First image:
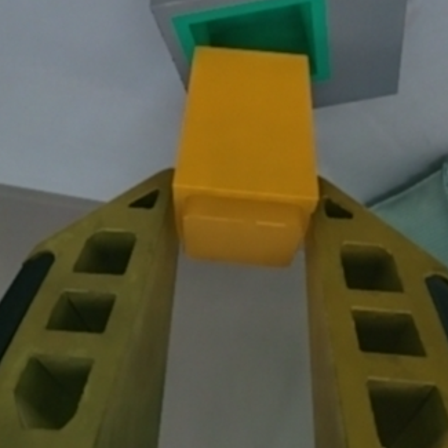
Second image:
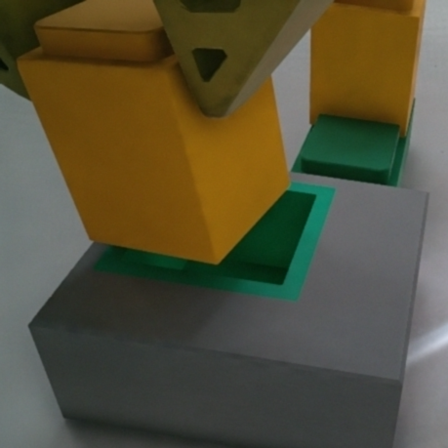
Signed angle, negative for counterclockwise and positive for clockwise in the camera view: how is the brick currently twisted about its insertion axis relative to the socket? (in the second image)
13°
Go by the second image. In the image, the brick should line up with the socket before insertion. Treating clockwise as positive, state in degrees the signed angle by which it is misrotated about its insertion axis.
+13°
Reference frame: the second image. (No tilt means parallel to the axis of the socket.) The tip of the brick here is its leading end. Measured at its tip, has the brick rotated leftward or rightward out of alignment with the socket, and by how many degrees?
Rightward, 8°
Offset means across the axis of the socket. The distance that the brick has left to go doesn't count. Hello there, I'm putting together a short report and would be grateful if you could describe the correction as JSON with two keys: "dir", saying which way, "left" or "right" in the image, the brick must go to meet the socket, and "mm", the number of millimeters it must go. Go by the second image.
{"dir": "right", "mm": 6.8}
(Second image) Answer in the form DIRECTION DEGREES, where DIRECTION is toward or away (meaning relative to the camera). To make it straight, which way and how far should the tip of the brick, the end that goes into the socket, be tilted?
away 5
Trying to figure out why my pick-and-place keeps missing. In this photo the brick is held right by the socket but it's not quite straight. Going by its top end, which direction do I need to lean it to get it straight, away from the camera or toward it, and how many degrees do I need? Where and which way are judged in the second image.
Toward the camera, 5°
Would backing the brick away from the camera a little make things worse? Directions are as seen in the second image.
No
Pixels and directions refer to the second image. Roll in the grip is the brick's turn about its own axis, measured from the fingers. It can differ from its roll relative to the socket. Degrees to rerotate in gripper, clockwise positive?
-5°
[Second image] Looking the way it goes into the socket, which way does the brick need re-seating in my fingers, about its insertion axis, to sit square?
Counterclockwise
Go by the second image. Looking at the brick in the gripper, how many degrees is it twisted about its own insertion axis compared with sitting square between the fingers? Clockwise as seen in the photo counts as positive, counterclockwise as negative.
5°
